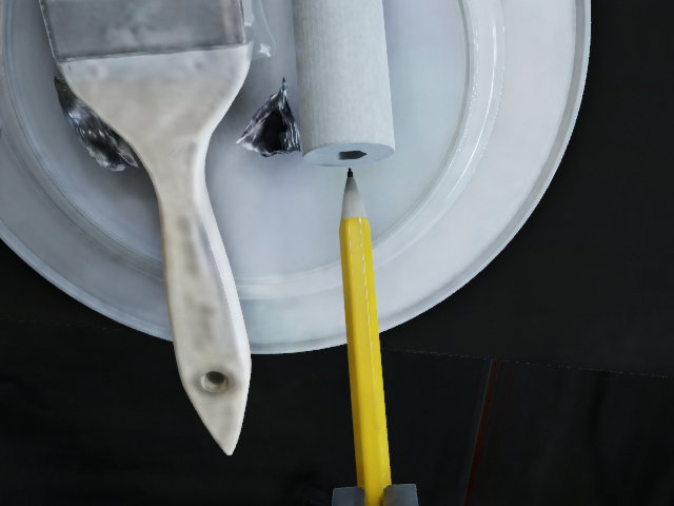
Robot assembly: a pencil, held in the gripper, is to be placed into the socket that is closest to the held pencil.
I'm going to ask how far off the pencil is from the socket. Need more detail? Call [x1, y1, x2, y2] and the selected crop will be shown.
[270, 110, 410, 250]
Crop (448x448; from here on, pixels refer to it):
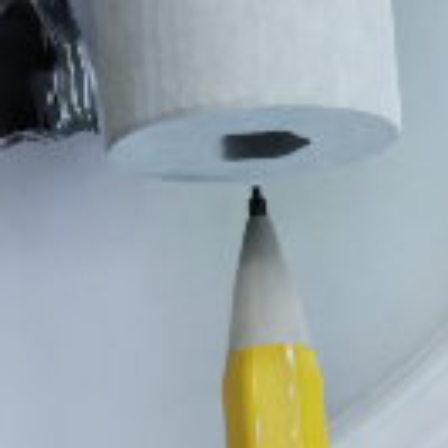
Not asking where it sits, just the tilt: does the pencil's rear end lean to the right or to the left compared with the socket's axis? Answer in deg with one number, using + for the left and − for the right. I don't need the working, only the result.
0
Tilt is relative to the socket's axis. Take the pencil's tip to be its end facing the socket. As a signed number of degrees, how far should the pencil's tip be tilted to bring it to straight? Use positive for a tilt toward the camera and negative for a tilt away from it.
+5°
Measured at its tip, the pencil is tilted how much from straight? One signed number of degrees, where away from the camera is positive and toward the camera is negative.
+5°
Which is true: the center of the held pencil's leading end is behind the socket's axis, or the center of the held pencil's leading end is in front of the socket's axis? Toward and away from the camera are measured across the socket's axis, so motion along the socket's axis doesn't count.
Behind
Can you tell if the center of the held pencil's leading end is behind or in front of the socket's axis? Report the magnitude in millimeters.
Behind, 9.5 mm
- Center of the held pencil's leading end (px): (256, 186)
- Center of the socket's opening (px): (253, 146)
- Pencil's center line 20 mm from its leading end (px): (275, 440)
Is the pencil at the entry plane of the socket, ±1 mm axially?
Yes
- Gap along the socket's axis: 0.7 mm
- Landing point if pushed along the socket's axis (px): (255, 178)
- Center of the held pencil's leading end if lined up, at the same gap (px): (254, 155)
